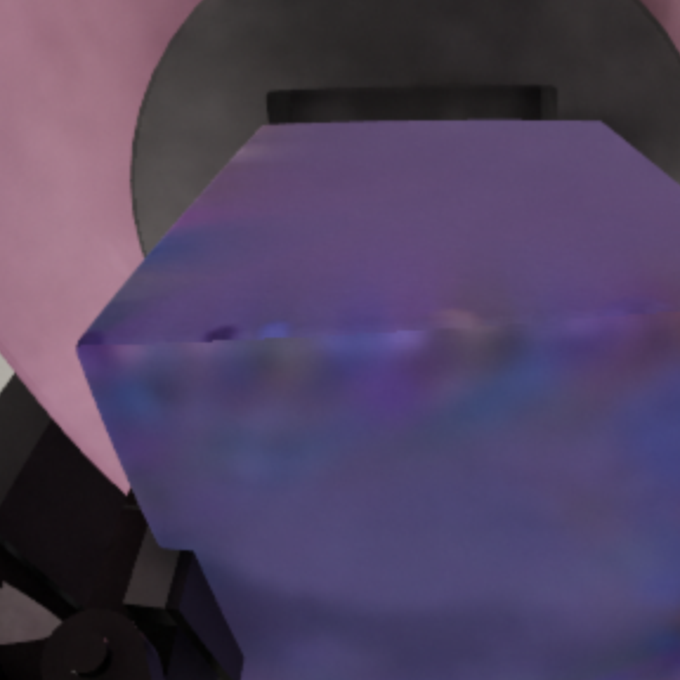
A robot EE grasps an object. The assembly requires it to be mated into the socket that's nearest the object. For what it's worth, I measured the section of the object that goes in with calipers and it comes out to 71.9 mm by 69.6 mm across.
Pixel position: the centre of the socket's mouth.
(420, 228)
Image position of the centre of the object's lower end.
(440, 289)
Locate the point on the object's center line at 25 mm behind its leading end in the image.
(443, 352)
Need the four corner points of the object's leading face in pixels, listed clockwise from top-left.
(260, 123), (615, 118), (586, 419), (297, 425)
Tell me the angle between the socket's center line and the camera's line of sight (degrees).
27 degrees
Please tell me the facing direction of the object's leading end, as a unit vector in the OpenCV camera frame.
[-0.02, -0.37, 0.93]
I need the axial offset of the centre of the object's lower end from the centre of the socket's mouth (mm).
34.5 mm
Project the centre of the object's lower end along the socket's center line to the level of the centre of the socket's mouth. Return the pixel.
(439, 217)
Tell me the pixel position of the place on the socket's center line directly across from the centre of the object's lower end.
(417, 302)
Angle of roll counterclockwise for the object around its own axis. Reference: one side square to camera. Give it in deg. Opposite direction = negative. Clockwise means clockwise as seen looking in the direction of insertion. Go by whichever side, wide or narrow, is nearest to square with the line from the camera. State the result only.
-1
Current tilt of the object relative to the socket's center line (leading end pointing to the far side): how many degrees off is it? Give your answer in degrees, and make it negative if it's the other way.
5
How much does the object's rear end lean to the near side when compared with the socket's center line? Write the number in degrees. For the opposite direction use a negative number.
5
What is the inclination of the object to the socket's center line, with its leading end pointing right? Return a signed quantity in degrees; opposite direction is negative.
0
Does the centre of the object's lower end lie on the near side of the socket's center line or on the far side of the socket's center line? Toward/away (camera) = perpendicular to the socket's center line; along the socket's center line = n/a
near side
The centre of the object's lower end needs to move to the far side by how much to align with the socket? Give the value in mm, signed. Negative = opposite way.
3.2
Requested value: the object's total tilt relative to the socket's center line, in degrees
5 degrees
